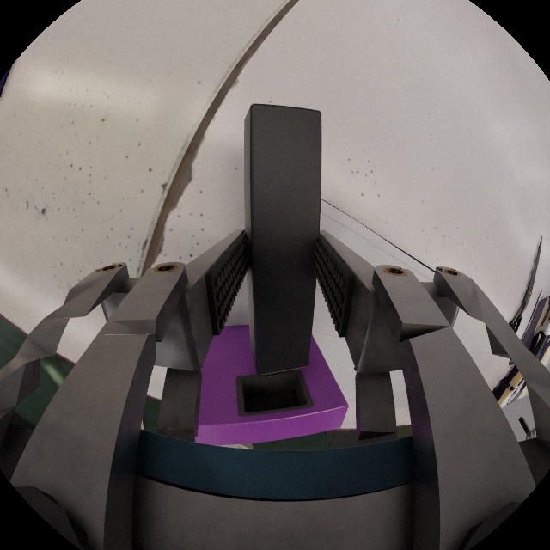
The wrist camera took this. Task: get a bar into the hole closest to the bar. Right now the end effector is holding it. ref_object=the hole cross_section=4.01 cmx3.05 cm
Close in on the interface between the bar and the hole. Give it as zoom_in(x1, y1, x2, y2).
zoom_in(110, 150, 420, 460)
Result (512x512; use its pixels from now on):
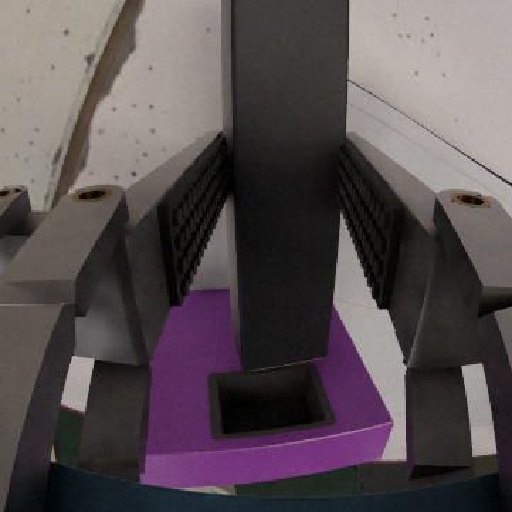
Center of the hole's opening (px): (268, 399)
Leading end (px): (278, 346)
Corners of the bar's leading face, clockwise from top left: (232, 333), (308, 321), (328, 358), (242, 373)
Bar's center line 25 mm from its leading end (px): (279, 297)
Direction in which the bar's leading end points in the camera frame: [0.00, 0.93, 0.36]
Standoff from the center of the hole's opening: 12.6 mm
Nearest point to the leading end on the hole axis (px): (267, 378)
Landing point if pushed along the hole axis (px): (278, 366)

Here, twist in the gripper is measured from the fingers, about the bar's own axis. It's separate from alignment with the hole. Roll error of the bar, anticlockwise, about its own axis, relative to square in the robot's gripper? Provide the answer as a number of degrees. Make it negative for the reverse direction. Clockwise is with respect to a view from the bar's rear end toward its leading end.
16

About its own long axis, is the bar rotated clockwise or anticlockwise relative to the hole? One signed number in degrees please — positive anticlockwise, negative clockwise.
5

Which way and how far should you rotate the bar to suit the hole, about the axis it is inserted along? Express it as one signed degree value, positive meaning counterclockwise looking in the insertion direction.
-5°

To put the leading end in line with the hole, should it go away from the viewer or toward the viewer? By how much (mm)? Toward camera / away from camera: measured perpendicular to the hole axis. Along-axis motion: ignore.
18.9 mm toward

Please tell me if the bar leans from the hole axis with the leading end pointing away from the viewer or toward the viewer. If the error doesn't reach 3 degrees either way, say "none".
none

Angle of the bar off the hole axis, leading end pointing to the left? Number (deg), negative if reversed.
1
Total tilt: 1 degree
